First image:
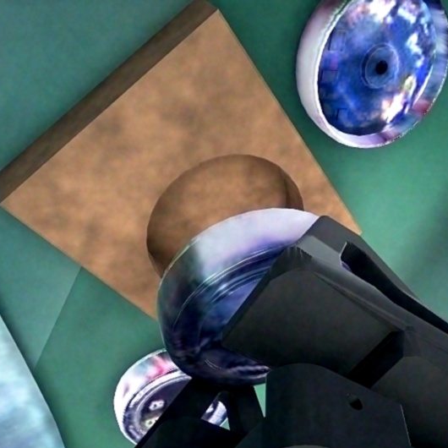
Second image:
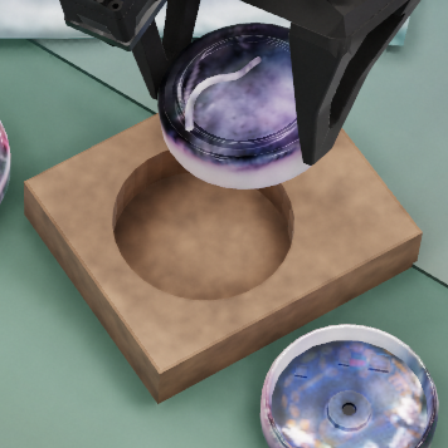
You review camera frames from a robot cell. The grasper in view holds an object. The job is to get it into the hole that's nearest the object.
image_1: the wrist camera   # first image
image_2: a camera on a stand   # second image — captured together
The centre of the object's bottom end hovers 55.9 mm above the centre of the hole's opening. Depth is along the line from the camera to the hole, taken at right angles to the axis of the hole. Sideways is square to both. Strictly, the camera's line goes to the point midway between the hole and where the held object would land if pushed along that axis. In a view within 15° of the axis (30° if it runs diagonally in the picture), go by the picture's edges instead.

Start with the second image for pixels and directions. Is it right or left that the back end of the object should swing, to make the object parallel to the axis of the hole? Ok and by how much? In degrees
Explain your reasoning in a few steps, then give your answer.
Leading end at (252, 119)
30 mm back along its center line: (242, 66)
If it were straight, that would be at (256, 72)
The difference has a component of 14.5 px left
At about 2.89 px/mm, that's 14.5 / 2.89 = 5.0 mm
Its back end leans asin(5.0 / 30) = 10° that way, so its leading end points right
Answer: right, 10°
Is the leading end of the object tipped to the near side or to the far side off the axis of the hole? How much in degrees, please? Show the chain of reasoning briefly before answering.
If it were straight, the object would be seen about 33° from end-on
It's seen about 38° from end-on
Its back end leans 38 - 33 = 5° to the far side, so its leading end points to the near side
Answer: near side, 5°
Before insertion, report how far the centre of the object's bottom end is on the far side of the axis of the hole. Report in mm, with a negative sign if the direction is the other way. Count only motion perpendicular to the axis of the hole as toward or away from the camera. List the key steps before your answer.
The second image: leading end at (252, 119), hole at (203, 221)
The first image: leading end at (257, 286), hole at (229, 233)
Let g be the gap along the axis, d the offset away from the second image's camera, and s the offset to the right in the second image
s ≈ 14.3 mm
In the second image it looks 37.3 mm out along the axis: 0.52 g + 0.86 d - 0.01 s = 37.3
In the first image it looks 18.5 mm out along the axis: 0.58 g - 0.39 d - 0.71 s = 18.5
Solving: g = 55.9 mm, d = 9.7 mm
Answer: 9.7
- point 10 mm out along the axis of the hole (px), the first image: (237, 246)
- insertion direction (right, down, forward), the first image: [-0.41, -0.61, 0.68]
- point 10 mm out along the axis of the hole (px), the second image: (204, 207)
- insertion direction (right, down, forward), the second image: [-0.03, 0.48, 0.88]
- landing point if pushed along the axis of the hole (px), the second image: (244, 201)
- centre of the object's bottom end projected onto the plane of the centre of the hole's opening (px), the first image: (205, 205)
